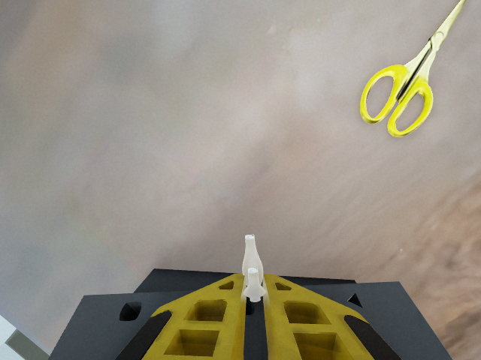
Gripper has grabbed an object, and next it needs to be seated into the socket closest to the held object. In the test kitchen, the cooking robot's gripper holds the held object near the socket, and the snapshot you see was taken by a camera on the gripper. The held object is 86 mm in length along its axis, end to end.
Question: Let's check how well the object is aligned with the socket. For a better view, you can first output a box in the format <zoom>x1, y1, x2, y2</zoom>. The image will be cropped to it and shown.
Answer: <zoom>210, 260, 310, 360</zoom>
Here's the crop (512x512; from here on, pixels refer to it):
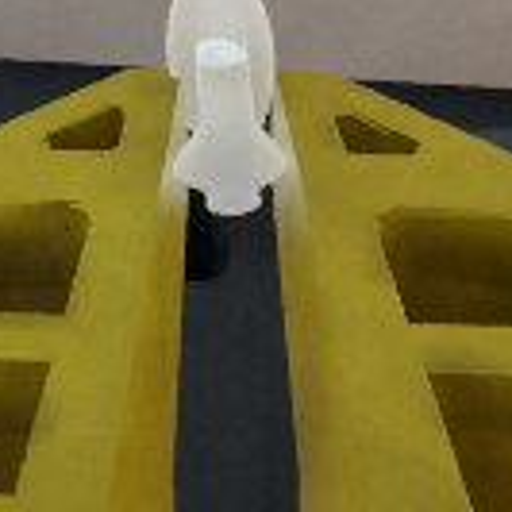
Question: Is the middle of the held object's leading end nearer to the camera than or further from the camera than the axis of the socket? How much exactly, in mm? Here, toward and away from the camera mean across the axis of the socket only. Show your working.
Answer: Leading end at [233, 203], socket at [183, 232]
Gap along the axis ≈ 2.5 mm
Pushed straight in, it lands at [232, 212]
Its miss has a component of 29.1 px further from the camera
Scale that way ≈ 9.41 px/mm
Offset = 29.1 / 9.41 = 3.1 mm
So: 3.1 mm further
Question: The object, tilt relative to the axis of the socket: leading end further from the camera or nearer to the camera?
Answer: further
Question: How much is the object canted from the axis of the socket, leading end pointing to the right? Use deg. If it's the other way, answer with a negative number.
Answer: +3
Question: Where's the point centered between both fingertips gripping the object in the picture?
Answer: [229, 118]
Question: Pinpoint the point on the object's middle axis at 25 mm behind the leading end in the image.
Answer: [230, 167]
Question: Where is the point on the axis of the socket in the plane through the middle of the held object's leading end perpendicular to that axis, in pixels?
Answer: [184, 224]
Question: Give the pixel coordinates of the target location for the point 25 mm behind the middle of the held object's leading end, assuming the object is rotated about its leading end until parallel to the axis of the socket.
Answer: [247, 107]
